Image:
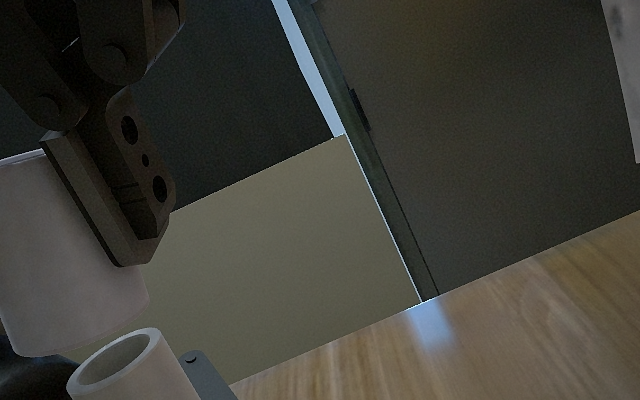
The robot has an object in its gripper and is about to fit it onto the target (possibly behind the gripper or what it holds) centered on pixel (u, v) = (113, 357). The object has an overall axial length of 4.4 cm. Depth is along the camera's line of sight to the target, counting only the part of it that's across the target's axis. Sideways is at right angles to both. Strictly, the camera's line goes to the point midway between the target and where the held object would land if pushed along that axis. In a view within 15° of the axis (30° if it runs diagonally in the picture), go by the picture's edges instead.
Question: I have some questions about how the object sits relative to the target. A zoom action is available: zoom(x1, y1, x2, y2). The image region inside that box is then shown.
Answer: zoom(0, 20, 380, 400)
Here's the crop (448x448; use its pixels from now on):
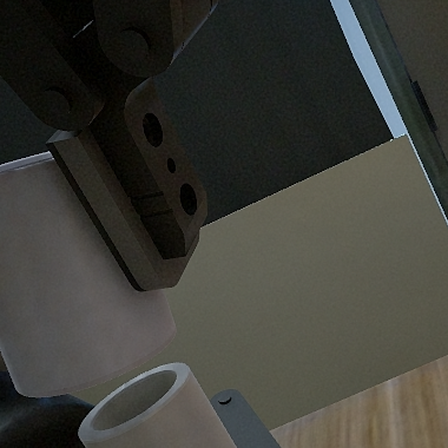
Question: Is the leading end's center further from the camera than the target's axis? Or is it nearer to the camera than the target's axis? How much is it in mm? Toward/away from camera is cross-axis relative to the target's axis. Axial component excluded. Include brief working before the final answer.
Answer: Leading end at [99, 356], target at [134, 398]
Gap along the axis ≈ 12.9 mm
Pushed straight on, it lands at [129, 405]
Its miss has a component of 3.5 px nearer to the camera
Scale that way ≈ 1.44 px/mm
Offset = 3.5 / 1.44 = 2.4 mm
=> 2.4 mm nearer
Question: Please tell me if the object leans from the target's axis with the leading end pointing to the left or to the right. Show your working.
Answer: Leading end at [99, 356]
30 mm back along its center line: [51, 225]
If it were straight, that would be at [24, 236]
The difference has a component of 28.6 px to the right
At about 5.28 px/mm, that's 28.6 / 5.28 = 5.4 mm
Its rear end leans asin(5.4 / 30) = 10° that way, so its leading end points to the left
=> left
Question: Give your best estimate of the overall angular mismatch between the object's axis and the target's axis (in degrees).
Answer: 11
